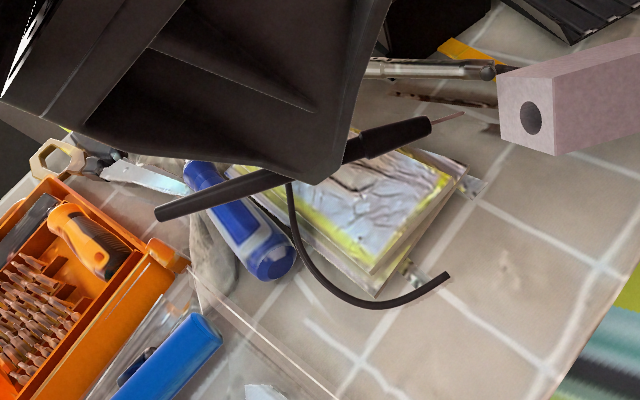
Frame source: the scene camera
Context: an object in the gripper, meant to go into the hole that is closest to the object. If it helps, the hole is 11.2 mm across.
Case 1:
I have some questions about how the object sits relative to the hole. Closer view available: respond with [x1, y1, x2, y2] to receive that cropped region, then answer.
[320, 0, 570, 250]
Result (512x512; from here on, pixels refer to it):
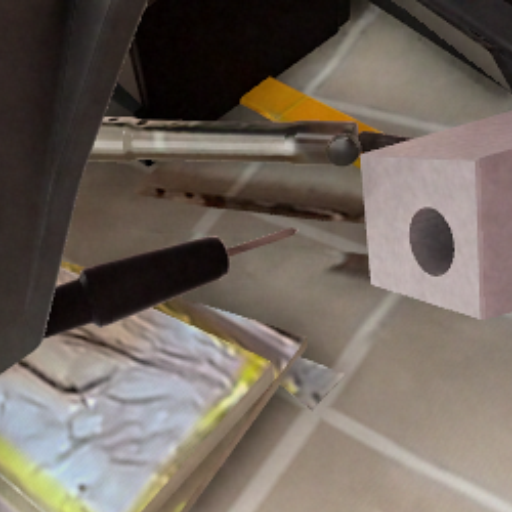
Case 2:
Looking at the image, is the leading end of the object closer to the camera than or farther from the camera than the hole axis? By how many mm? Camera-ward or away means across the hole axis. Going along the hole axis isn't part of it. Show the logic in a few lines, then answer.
Leading end at [299, 229], hole at [430, 242]
Gap along the axis ≈ 17.9 mm
Pushed straight in, it lands at [403, 199]
Its miss has a component of 16.5 px farther from the camera
Scale that way ≈ 3.75 px/mm
Offset = 16.5 / 3.75 = 4.4 mm
Answer: 4.4 mm farther
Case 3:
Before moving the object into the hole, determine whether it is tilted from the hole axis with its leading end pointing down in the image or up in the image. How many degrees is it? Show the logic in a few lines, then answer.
Leading end at [299, 229]
30 mm back along its center line: [125, 287]
If it were straight, that would be at [125, 279]
The difference has a component of 8.0 px down in the image
At about 6.09 px/mm, that's 8.0 / 6.09 = 1.3 mm
Its tail end leans asin(1.3 / 30) = 2° that way, so its leading end points up in the image
Answer: 2° up
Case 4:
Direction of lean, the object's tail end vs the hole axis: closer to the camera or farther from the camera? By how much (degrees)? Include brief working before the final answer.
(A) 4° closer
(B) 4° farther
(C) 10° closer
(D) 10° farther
If it were straight, the object would be seen about 65° from end-on
It's seen about 69° from end-on
Its tail end leans 69 - 65 = 4° farther from the camera, so its leading end points closer to the camera
Answer: B
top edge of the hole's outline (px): [422, 207]
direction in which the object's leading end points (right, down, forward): [0.95, -0.31, -0.05]
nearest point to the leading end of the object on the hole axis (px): [323, 273]
